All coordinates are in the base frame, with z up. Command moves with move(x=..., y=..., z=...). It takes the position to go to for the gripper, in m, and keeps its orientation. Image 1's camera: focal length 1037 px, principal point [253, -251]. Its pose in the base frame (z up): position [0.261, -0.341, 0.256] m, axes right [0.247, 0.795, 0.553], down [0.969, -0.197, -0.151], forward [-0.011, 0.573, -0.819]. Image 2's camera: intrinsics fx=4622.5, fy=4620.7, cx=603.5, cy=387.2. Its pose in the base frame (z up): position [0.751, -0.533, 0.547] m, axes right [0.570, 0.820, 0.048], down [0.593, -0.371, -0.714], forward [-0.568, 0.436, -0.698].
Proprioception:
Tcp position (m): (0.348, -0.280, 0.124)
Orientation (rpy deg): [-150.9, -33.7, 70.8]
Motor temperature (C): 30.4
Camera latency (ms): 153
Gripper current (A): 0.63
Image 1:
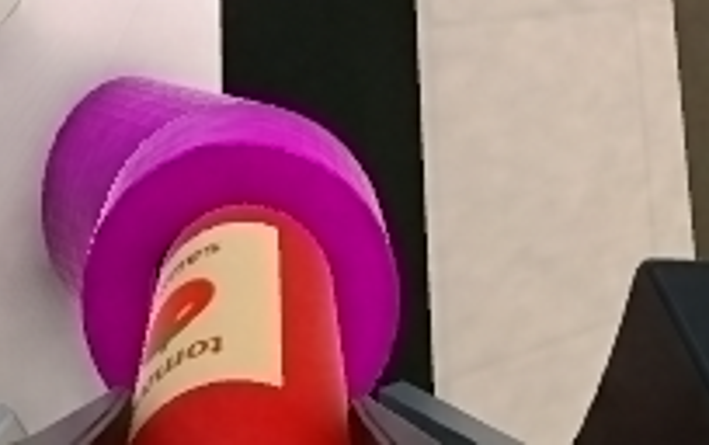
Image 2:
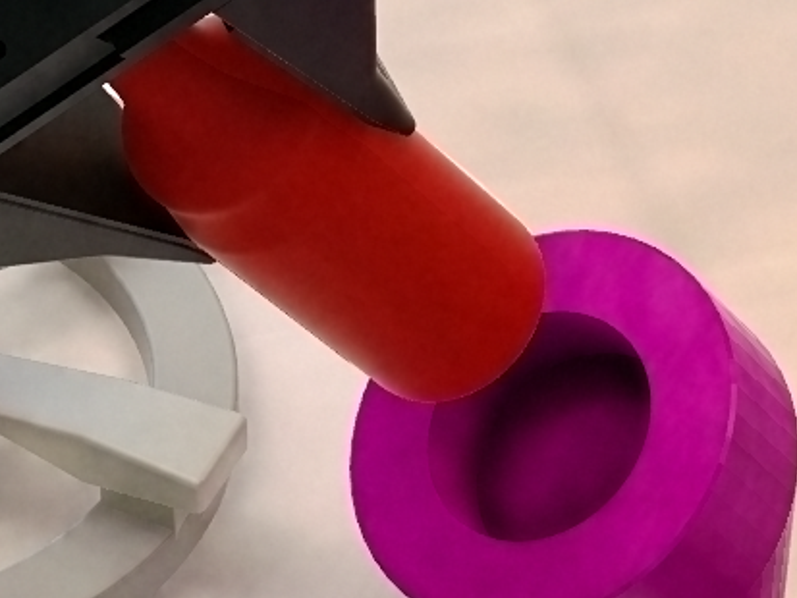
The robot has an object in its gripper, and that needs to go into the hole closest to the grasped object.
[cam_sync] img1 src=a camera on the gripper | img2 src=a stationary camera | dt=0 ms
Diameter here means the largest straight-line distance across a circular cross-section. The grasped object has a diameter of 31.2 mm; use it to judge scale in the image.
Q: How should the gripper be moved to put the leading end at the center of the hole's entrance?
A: move(x=0.360, y=-0.273, z=0.106)
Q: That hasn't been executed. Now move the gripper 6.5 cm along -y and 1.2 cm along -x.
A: move(x=0.336, y=-0.345, z=0.124)
